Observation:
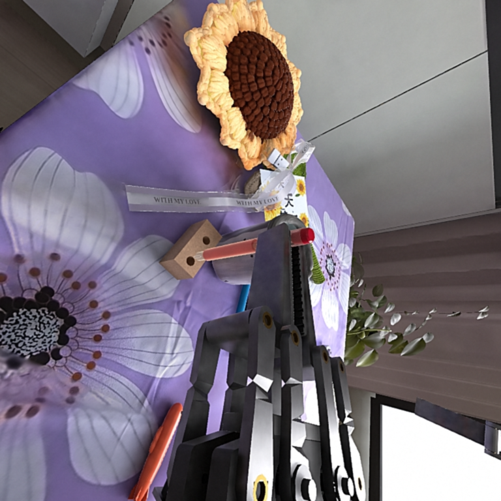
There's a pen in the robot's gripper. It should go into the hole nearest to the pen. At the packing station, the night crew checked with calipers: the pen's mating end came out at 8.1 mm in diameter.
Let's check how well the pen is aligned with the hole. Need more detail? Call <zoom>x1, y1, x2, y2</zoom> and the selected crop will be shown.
<zoom>140, 210, 240, 310</zoom>
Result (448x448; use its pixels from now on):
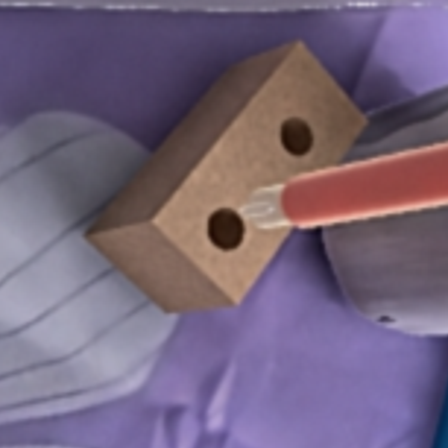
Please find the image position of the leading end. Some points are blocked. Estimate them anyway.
[242, 212]
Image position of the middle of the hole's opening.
[226, 229]
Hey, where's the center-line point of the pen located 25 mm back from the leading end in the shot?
[315, 198]
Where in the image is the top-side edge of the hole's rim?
[221, 207]
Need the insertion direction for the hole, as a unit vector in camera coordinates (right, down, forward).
[-0.73, 0.14, 0.67]
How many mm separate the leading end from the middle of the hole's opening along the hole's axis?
9.6 mm
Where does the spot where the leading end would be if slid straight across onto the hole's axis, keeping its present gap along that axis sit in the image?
[251, 224]
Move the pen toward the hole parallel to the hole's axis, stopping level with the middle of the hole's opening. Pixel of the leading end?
[216, 217]
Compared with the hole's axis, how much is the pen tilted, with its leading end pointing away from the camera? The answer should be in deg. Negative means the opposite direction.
0
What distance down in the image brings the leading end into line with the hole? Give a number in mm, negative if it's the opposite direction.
+2.8
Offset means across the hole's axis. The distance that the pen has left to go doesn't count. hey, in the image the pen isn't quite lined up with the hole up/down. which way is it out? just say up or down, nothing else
up
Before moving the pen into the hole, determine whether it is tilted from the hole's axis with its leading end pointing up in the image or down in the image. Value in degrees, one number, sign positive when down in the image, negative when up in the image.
-1
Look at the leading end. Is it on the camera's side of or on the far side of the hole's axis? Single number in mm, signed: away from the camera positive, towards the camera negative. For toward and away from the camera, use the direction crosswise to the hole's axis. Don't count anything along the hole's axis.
-1.7
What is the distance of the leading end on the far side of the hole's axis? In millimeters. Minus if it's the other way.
-1.7
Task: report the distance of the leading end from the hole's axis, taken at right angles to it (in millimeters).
3.3
